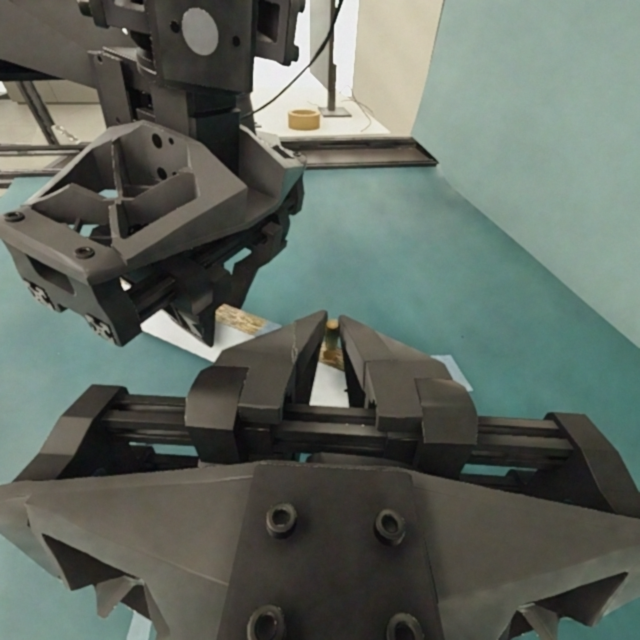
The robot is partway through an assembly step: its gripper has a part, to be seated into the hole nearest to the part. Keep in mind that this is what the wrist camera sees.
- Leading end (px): (330, 346)
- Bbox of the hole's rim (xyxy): [322, 349, 336, 360]
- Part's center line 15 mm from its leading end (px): (332, 333)
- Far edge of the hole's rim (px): (329, 349)
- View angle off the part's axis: 29.6 degrees
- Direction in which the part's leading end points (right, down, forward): [-0.01, 0.57, 0.82]
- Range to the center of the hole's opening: 18.0 cm
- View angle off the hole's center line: 39.1 degrees
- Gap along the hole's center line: 3.4 mm
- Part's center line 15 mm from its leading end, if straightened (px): (332, 329)
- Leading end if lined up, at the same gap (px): (329, 351)
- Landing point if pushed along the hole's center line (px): (330, 350)

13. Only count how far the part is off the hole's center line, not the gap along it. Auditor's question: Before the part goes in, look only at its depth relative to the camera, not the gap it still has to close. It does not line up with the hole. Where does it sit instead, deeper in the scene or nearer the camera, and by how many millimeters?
Deeper in the scene, 3.3 mm

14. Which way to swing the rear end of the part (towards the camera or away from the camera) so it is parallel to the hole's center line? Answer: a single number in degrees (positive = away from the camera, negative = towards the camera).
10.9

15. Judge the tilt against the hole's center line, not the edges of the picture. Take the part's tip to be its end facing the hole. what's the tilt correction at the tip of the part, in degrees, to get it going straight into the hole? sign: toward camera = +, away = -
+10.9°
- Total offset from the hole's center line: 3.3 mm
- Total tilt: 10.9 degrees
